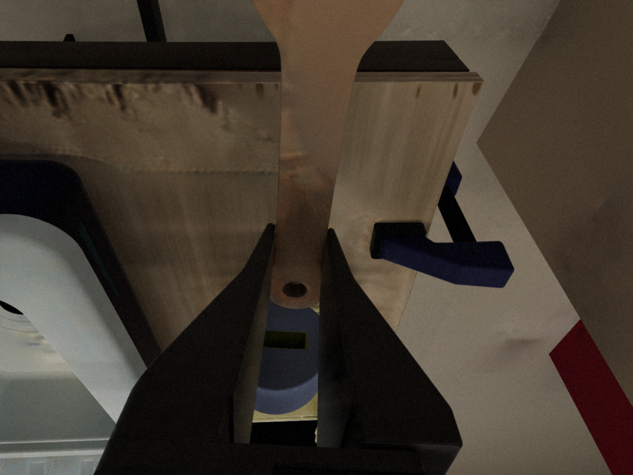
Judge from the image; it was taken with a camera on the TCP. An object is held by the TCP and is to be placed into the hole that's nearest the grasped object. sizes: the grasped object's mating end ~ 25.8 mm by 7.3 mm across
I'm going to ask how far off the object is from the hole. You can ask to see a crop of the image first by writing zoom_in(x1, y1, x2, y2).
zoom_in(80, 20, 460, 400)
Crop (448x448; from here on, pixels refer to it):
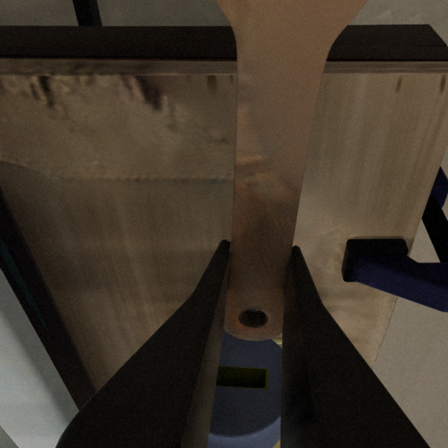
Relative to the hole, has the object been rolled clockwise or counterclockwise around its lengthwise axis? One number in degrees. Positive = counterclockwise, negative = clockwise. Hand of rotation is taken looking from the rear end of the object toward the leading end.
0
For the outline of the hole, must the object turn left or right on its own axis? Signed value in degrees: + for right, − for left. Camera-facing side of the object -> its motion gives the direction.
0
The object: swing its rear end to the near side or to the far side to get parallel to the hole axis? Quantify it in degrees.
1 deg to the near side
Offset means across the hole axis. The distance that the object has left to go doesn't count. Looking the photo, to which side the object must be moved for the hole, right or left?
Left
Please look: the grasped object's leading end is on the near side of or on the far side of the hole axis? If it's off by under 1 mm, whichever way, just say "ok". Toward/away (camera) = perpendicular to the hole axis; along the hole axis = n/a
Near side
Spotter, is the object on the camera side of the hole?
Yes
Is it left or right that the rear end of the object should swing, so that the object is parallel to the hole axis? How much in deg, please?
1 deg left
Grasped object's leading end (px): [251, 333]
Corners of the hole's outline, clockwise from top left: [203, 365], [266, 369], [265, 388], [200, 384]
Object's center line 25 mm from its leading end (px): [256, 286]
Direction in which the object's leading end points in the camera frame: [-0.11, 0.72, 0.69]
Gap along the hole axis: 0.042 m
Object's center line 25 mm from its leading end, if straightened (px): [255, 287]
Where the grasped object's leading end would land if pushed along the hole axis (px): [246, 391]
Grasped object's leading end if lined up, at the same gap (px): [236, 318]
